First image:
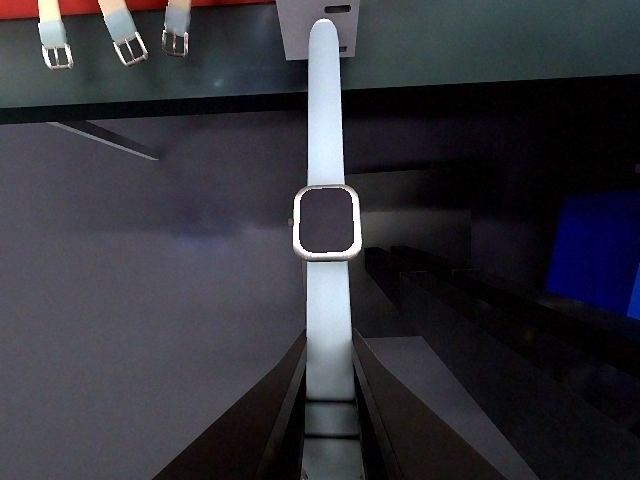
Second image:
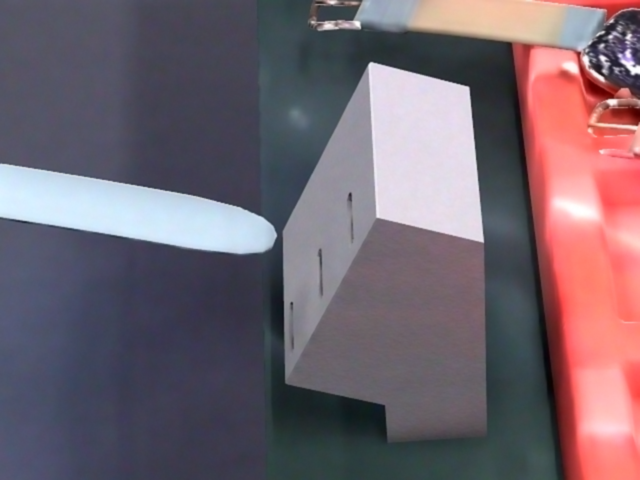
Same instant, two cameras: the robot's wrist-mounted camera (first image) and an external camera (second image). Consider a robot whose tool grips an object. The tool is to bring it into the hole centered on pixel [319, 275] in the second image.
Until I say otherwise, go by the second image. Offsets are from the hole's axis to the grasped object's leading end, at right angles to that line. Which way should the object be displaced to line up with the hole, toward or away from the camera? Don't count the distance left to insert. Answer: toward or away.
toward
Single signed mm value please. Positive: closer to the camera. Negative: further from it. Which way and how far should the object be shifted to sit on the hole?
7
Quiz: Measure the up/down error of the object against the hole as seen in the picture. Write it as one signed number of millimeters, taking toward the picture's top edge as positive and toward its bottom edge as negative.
+8 mm
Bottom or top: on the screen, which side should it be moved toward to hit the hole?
bottom
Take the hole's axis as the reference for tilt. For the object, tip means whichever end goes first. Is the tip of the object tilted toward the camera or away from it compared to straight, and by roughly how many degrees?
Toward the camera, 3°
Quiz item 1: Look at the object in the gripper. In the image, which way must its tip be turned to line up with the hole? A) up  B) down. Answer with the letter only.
B
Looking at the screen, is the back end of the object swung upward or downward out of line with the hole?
downward
